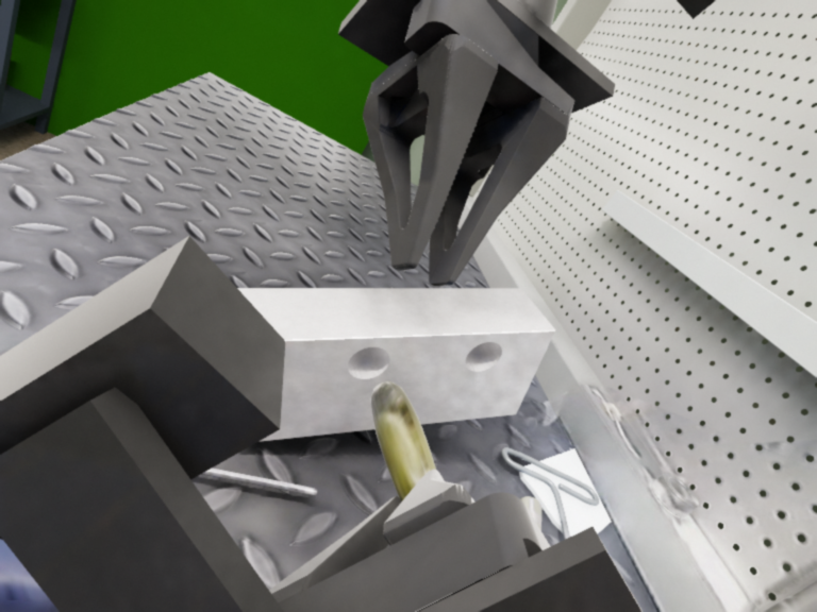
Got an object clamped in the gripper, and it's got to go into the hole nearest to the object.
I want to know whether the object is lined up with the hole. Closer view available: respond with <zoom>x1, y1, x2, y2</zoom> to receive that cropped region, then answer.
<zoom>300, 300, 510, 510</zoom>
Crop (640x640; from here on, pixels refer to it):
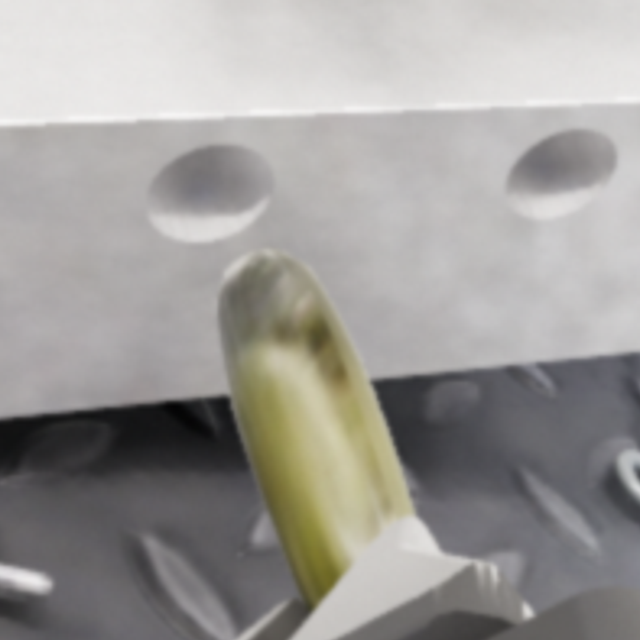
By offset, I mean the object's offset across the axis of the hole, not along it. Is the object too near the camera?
No
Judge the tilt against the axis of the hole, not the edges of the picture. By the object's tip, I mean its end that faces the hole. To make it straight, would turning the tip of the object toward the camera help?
No
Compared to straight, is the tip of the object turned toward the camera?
Yes
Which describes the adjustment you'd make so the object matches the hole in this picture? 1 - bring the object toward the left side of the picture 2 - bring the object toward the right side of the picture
1
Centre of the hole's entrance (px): [210, 194]
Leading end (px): [257, 270]
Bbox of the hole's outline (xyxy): [145, 144, 274, 242]
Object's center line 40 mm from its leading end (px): [347, 522]
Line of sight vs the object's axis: 58°
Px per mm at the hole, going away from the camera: 4.7
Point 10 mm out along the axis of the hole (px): [226, 241]
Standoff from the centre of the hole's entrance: 12.6 mm
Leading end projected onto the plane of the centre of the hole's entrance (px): [236, 210]
